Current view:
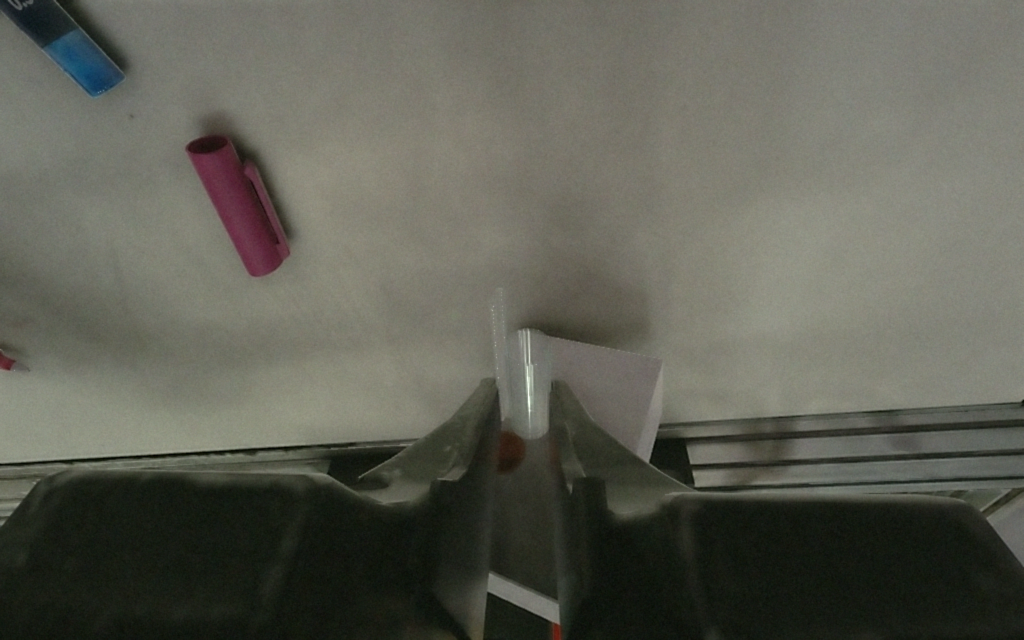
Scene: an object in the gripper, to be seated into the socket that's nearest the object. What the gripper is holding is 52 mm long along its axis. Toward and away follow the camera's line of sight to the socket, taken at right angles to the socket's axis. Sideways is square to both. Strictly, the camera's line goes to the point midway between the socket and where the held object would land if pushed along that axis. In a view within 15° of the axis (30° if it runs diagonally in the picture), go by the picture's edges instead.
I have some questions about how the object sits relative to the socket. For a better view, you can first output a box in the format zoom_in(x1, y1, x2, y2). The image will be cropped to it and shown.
zoom_in(390, 260, 620, 490)
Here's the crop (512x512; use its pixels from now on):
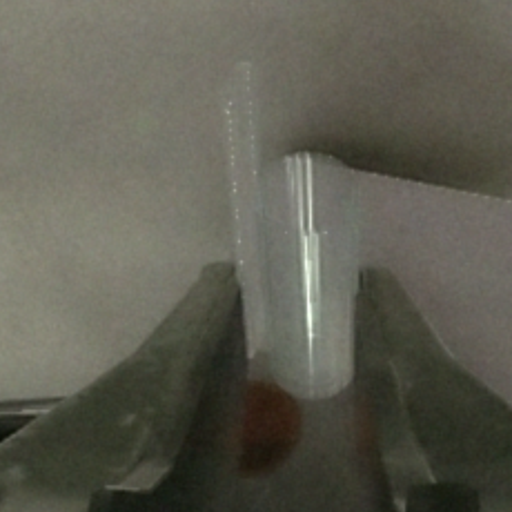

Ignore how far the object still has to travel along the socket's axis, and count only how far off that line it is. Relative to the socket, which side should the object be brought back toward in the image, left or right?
Left

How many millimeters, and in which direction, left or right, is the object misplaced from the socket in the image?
11.9 mm, right

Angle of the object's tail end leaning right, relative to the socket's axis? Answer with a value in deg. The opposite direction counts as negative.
9

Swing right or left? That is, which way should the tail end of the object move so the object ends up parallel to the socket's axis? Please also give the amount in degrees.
9 degrees left
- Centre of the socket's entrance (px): [237, 424]
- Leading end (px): [301, 357]
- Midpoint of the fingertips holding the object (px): [299, 265]
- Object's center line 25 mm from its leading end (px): [297, 246]
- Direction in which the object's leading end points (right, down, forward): [0.04, 0.68, 0.73]
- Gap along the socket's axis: 9.2 mm
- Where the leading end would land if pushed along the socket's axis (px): [314, 390]
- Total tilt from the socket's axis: 10 degrees
